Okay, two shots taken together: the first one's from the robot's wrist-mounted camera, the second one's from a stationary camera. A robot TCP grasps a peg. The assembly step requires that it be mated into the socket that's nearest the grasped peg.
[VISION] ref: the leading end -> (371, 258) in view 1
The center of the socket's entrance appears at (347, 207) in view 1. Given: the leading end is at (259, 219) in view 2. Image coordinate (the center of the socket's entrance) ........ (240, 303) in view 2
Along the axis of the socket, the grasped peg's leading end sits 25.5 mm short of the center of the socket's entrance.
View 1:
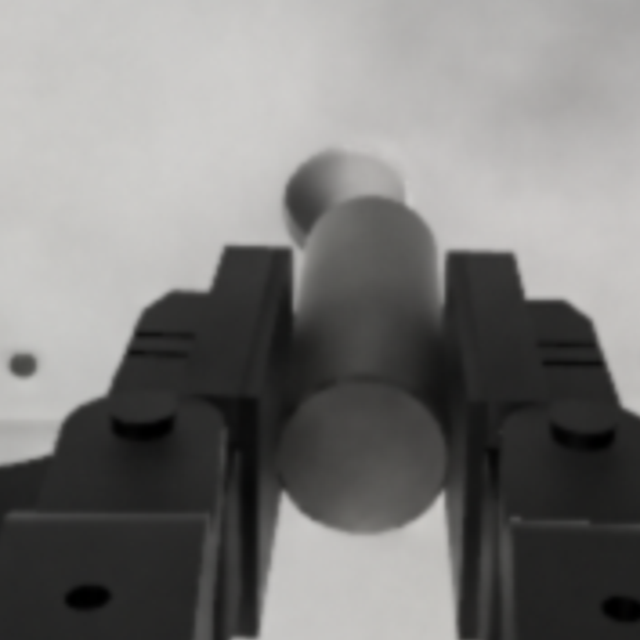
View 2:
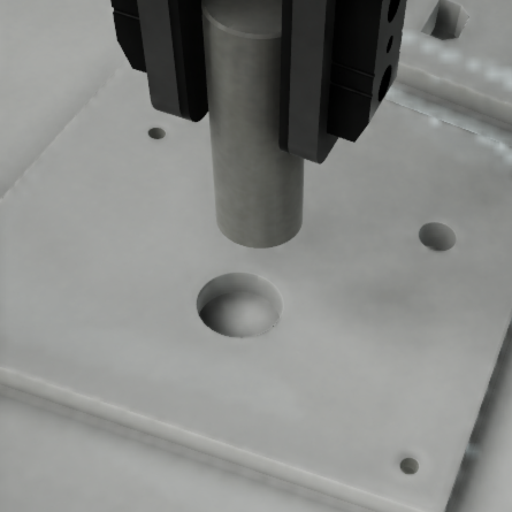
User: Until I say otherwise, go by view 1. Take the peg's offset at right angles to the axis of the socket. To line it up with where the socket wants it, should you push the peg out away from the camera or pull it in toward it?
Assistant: Push out
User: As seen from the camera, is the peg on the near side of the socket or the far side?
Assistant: near
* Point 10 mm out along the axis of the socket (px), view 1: (349, 233)
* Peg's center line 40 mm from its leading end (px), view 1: (364, 410)
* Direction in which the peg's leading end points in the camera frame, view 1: [0.01, -0.29, 0.96]
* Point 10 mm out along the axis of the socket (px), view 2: (241, 274)
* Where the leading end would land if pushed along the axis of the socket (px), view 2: (255, 297)
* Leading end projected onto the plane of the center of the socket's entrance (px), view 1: (362, 187)
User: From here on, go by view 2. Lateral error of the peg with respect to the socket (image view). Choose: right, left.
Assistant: Right
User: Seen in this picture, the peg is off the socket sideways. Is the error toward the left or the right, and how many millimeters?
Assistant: Toward the right, 2.9 mm
